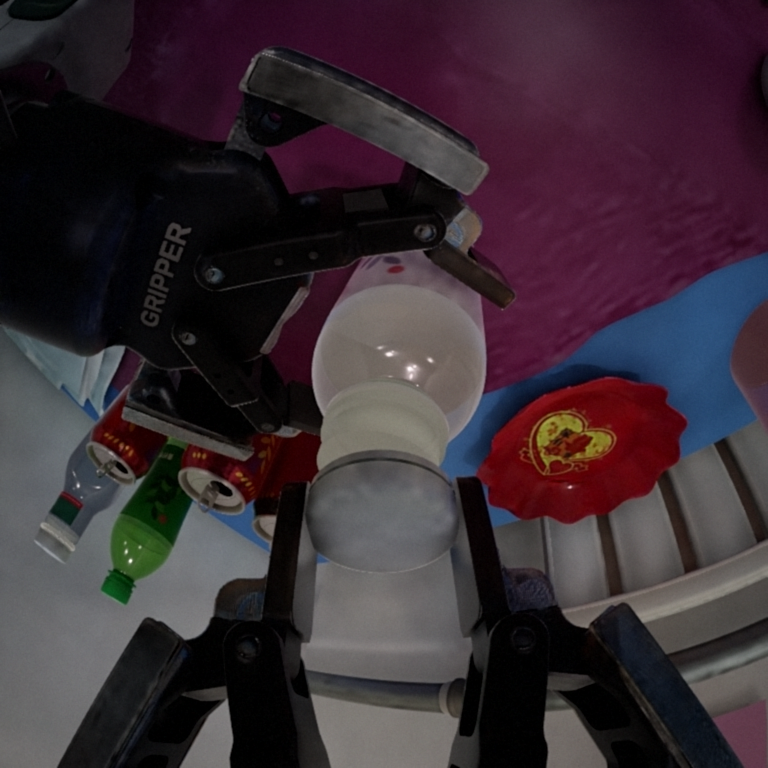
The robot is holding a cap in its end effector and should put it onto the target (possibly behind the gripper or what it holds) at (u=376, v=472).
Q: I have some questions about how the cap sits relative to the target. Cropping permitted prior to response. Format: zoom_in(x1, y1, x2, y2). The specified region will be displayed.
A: zoom_in(280, 350, 530, 600)
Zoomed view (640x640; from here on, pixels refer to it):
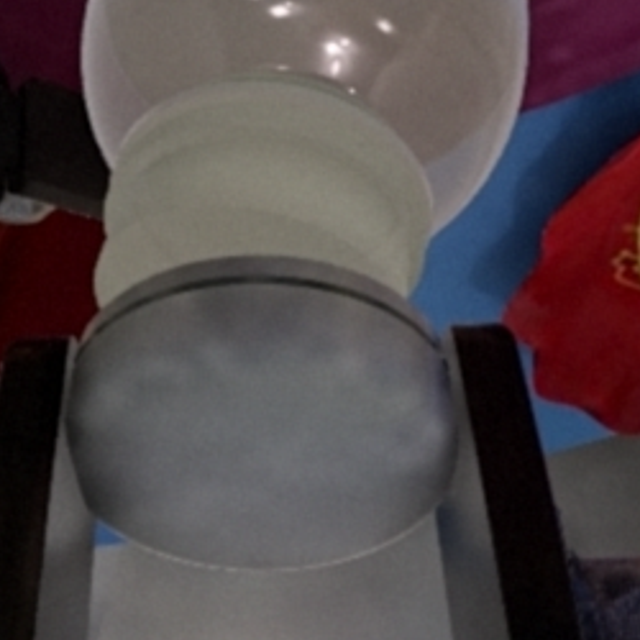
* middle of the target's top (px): x=246, y=314
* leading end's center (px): x=260, y=390
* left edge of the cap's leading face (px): x=73, y=369
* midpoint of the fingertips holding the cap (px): x=260, y=373
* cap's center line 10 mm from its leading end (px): x=259, y=467
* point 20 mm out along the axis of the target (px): x=214, y=470
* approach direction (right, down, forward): [0.15, -0.63, 0.76]
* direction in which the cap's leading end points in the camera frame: [0.01, -0.54, 0.84]
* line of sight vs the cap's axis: 50 degrees
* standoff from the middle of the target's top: 10 mm
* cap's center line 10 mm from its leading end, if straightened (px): x=245, y=473
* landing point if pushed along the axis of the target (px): x=273, y=317

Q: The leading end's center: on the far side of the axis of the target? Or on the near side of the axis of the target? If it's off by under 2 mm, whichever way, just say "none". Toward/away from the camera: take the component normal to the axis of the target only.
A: none

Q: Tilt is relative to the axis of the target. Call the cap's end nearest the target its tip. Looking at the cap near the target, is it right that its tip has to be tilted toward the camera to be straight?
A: Yes

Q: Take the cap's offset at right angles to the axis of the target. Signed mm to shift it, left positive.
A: 3 mm

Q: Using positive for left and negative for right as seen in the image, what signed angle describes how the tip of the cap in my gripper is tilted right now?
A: 7°

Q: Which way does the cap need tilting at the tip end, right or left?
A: Right
